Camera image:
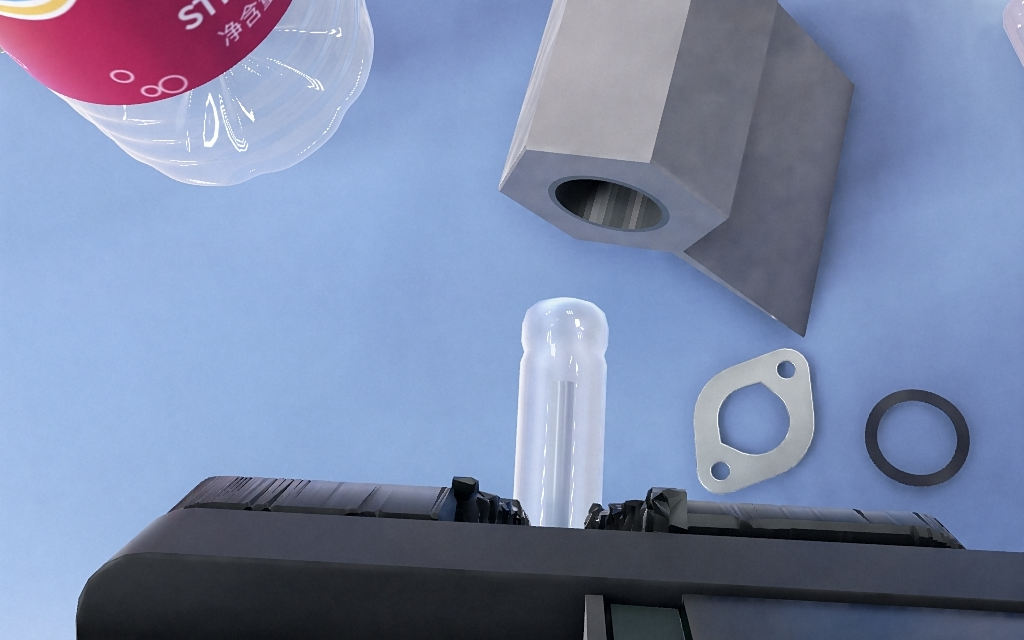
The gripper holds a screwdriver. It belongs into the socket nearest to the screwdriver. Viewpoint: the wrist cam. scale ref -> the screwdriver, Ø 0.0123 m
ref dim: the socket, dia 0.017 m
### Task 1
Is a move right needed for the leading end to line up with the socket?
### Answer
Yes

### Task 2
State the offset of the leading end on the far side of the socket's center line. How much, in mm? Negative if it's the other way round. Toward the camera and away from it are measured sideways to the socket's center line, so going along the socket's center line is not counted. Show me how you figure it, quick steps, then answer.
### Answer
Leading end at (566, 299), socket at (608, 205)
Gap along the axis ≈ 18.9 mm
Pushed straight in, it lands at (597, 181)
Its miss has a component of 20.1 px towards the camera
Scale that way ≈ 2.66 px/mm
Offset = 20.1 / 2.66 = 7.6 mm
Answer: -7.6

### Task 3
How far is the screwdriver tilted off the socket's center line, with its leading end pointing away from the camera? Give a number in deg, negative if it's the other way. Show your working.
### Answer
If it were straight, the screwdriver would be seen about 72° from end-on
It's seen about 79° from end-on
Its back end leans 79 - 72 = 7° away from the camera, so its leading end points towards the camera
Answer: -7

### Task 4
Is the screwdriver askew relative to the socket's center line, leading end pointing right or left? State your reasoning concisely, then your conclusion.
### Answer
Leading end at (566, 299)
30 mm back along its center line: (557, 511)
If it were straight, that would be at (512, 502)
The difference has a component of 45.7 px right
At about 7.3 px/mm, that's 45.7 / 7.3 = 6.3 mm
Its back end leans asin(6.3 / 30) = 12° that way, so its leading end points left
Answer: Left
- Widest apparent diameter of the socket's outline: 110 px
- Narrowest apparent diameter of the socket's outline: 43 px
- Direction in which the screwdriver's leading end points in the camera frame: [0.05, -0.98, 0.17]
